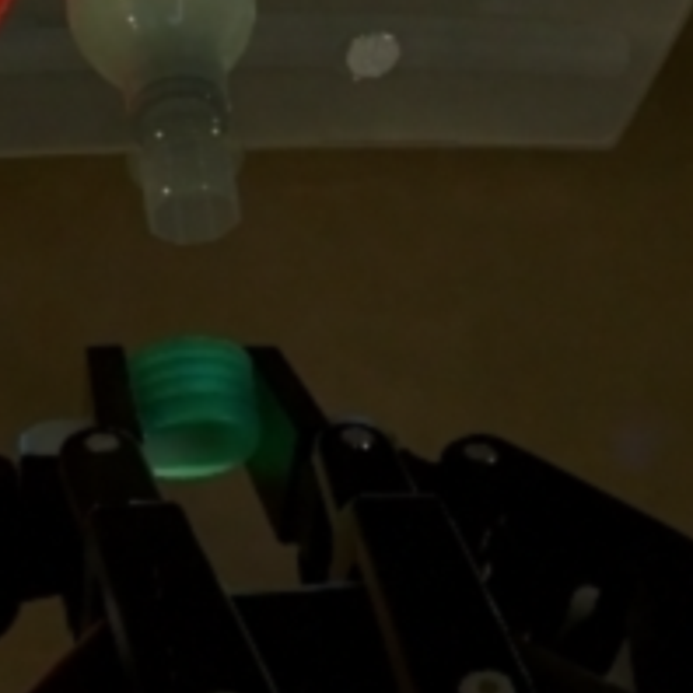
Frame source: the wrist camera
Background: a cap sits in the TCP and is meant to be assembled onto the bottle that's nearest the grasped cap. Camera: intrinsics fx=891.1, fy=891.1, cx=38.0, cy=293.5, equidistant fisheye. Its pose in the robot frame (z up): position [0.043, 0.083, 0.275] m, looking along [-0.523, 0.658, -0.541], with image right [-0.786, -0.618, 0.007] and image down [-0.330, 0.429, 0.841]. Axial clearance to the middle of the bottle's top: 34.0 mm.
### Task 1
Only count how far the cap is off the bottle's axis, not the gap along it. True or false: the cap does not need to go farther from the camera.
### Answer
True

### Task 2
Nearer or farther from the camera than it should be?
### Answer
farther

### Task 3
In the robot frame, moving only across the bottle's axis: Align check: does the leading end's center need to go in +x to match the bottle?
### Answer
No

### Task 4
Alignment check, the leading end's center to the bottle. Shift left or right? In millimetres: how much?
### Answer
Right, 5.4 mm

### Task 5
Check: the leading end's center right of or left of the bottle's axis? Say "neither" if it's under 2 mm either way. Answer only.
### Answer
Left

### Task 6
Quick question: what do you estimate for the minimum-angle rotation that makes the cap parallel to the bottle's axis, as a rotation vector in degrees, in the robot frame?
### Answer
[-2, -1, 0]

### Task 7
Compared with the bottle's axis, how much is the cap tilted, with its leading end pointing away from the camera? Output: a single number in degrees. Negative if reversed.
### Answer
2

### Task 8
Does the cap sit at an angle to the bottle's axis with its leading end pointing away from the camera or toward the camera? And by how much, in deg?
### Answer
Away, 2°

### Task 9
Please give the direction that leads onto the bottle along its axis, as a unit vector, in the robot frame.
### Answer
[0.00, 0.00, -1.00]

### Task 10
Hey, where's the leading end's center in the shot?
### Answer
(184, 370)

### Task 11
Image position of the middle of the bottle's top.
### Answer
(193, 216)

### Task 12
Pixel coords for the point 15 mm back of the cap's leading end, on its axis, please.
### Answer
(192, 443)

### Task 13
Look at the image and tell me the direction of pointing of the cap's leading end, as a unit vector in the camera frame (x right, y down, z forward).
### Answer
[-0.01, -0.82, 0.57]

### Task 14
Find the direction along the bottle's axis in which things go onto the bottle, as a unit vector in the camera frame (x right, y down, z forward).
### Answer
[-0.01, -0.84, 0.54]

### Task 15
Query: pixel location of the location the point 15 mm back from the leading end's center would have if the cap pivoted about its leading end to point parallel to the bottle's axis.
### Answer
(191, 444)

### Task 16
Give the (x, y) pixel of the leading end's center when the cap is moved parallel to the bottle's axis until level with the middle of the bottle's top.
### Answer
(169, 226)

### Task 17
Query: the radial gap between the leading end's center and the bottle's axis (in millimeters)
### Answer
5.9 mm
